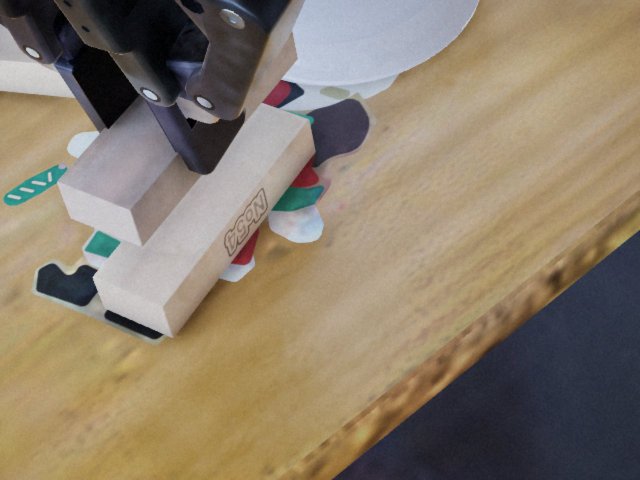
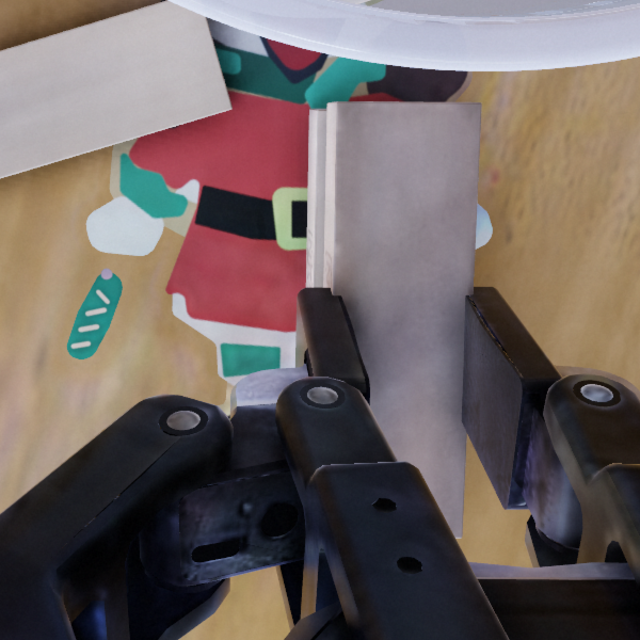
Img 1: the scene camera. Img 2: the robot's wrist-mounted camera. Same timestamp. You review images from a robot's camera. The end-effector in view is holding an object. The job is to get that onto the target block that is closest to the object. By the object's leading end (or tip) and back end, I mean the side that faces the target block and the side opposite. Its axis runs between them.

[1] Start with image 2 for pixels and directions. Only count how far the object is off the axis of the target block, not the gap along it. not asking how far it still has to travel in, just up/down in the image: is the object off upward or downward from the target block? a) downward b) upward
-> b
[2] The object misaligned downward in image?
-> No
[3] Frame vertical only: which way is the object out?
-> Toward the top
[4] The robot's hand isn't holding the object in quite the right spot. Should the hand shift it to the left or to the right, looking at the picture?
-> It should shift it to the right.
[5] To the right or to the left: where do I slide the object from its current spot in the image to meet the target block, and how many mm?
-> To the right, 0.9 mm
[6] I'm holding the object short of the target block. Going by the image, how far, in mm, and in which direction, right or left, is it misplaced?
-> 0.9 mm, left
